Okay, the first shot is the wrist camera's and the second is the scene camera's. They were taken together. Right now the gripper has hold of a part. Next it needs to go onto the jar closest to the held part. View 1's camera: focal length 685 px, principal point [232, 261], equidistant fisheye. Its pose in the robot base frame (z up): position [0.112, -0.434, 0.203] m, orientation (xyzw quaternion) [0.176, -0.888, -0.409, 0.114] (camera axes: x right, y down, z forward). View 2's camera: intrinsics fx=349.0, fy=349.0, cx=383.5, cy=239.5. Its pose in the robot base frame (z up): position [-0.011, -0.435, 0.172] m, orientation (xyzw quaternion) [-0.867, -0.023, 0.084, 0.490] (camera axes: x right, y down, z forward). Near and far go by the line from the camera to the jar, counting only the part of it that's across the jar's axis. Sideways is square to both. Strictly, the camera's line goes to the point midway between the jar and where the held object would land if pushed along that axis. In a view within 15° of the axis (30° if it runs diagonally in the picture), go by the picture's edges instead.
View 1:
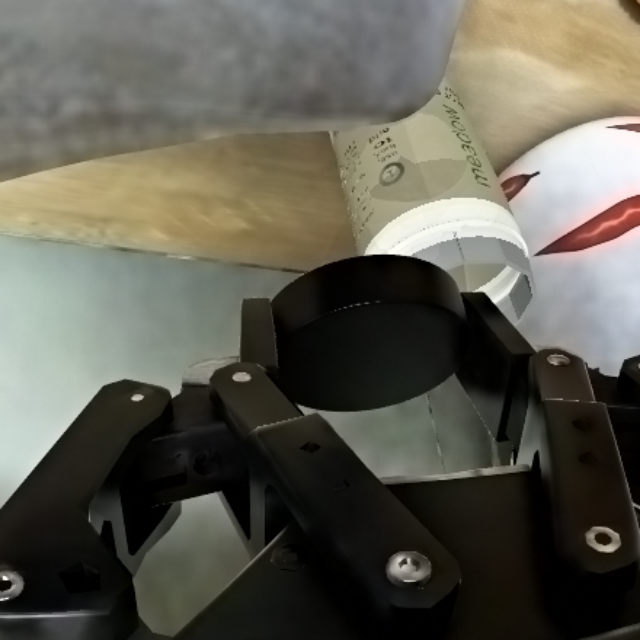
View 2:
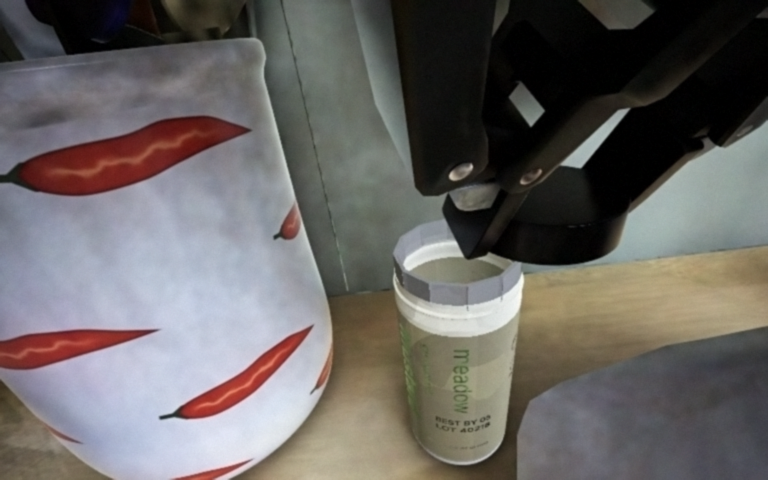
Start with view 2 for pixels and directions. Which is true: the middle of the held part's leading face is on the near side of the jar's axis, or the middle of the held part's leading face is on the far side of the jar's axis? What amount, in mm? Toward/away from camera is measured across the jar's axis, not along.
far side, 11.4 mm

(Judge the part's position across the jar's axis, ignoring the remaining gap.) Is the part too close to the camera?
No.

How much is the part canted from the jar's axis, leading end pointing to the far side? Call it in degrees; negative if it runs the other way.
0

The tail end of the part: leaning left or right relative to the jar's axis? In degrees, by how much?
right, 1°

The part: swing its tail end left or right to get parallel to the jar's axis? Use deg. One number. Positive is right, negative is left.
-1
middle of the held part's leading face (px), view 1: [362, 319]
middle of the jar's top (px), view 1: [459, 312]
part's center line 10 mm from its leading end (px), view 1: [368, 353]
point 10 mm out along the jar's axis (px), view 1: [469, 343]
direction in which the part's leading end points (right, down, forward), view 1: [-0.04, -0.76, 0.65]
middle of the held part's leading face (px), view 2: [536, 224]
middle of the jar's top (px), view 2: [455, 247]
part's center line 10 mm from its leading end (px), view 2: [540, 198]
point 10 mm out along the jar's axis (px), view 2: [454, 222]
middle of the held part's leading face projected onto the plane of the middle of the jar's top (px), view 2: [535, 234]
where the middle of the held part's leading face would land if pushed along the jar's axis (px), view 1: [359, 306]
